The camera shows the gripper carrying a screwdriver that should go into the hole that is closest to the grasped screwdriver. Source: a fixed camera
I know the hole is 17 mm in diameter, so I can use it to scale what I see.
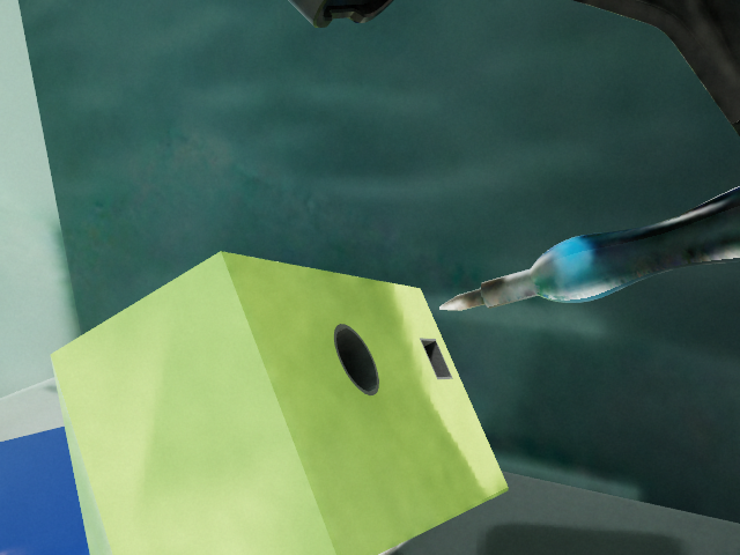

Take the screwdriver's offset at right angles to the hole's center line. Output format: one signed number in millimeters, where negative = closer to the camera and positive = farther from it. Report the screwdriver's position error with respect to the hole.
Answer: -1.1
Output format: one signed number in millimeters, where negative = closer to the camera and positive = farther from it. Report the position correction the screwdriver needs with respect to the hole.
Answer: 1.1
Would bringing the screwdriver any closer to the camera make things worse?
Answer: Yes
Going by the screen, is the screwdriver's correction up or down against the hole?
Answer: The correction is down on the screen.
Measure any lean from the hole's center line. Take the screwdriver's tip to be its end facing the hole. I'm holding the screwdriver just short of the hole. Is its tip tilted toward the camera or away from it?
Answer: Away from the camera.
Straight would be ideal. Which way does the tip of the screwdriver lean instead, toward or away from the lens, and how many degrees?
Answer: Away from the lens, 2°
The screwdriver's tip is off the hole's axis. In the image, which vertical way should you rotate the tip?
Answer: Down
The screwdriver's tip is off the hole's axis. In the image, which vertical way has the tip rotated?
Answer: Up
